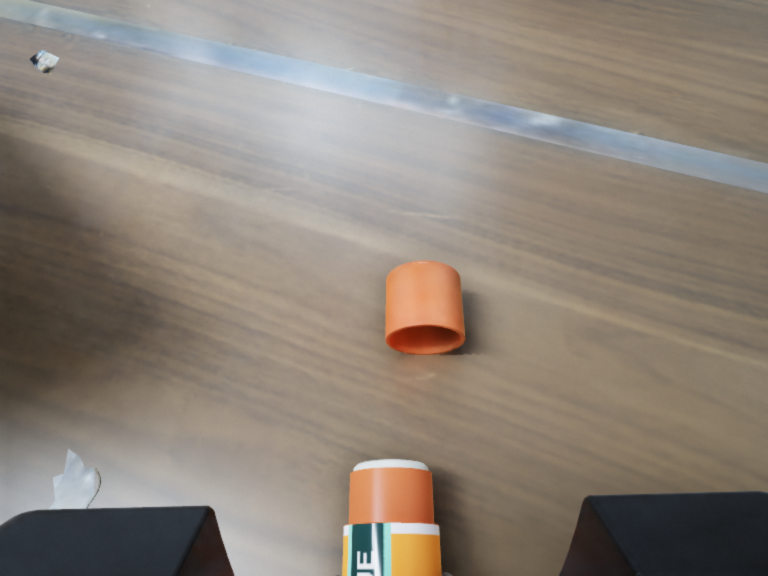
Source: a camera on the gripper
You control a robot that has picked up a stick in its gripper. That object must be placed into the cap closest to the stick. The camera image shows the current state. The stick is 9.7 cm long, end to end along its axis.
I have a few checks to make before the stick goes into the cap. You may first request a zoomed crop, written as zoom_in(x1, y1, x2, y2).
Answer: zoom_in(210, 186, 600, 576)
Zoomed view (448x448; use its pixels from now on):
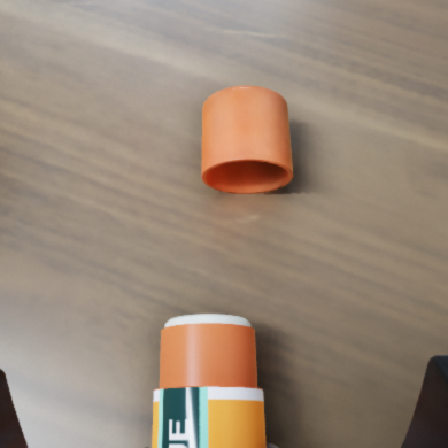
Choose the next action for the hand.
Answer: Move the stick 12 mm to the right. Then slide it straight in.
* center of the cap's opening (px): [247, 177]
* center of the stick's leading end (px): [207, 321]
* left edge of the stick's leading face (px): [165, 321]
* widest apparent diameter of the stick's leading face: 85 px
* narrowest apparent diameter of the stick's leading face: 15 px
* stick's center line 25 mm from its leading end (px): [208, 428]
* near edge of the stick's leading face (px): [206, 313]
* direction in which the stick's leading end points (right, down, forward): [0.00, -0.87, 0.49]
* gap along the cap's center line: 41 mm
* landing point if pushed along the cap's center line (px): [207, 177]
